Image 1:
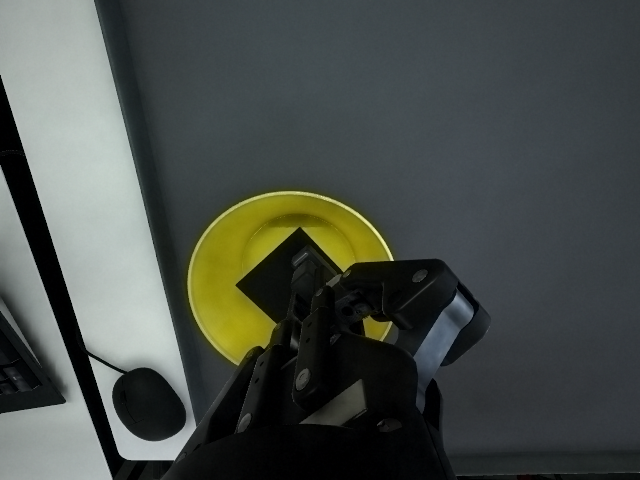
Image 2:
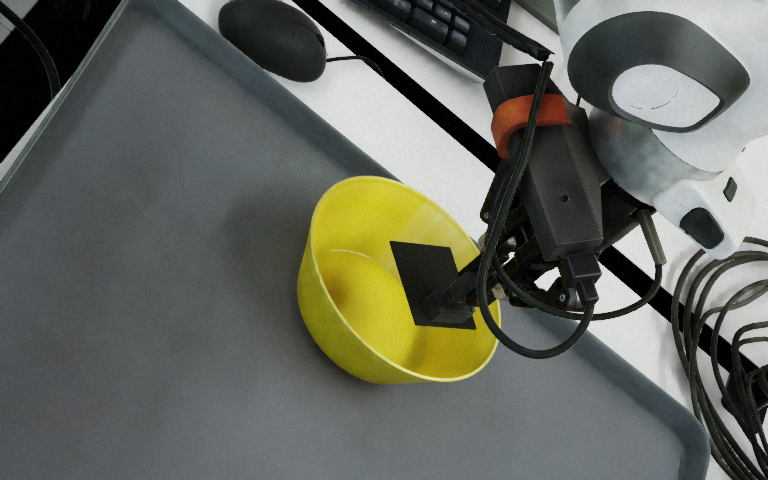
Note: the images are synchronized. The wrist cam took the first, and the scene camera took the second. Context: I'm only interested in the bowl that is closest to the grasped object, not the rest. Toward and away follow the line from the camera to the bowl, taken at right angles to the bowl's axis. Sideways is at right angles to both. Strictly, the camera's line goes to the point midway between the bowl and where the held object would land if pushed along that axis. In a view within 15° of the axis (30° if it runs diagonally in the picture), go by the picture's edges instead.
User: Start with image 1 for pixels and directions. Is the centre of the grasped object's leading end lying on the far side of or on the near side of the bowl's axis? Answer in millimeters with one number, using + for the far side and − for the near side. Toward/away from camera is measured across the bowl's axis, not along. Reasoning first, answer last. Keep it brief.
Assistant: Image 1: leading end at [293, 283], bowl at [292, 297]
Image 2: leading end at [432, 286], bowl at [408, 275]
Let g be the gap along the axis, d the offset away from image 1's camera, and s the offset to the right in image 1
s ≈ -1.7 mm
In image 1 it looks -11.0 mm out along the axis: 0.48 g + 0.87 d + 0.01 s = -11.0
In image 2 it looks 8.5 mm out along the axis: 0.77 g - 0.02 d - 0.64 s = 8.5
Solving: g = 9.2 mm, d = -17.7 mm
=> -17.7
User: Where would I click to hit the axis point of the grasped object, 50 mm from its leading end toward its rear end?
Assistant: [285, 317]
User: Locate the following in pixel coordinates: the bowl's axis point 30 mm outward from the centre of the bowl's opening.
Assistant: [288, 316]
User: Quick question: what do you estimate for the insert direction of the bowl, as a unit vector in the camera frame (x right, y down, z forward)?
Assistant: [0.02, -0.29, 0.96]
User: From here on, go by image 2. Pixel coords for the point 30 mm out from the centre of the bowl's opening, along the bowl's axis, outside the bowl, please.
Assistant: [432, 255]
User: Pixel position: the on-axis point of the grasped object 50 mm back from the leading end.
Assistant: [473, 253]
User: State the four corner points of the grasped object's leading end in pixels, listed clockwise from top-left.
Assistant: [388, 241], [448, 248], [475, 330], [414, 325]
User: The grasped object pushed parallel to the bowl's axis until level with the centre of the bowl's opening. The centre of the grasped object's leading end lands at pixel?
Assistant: [424, 291]
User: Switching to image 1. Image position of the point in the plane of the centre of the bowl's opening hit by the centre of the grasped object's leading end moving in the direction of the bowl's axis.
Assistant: [295, 278]
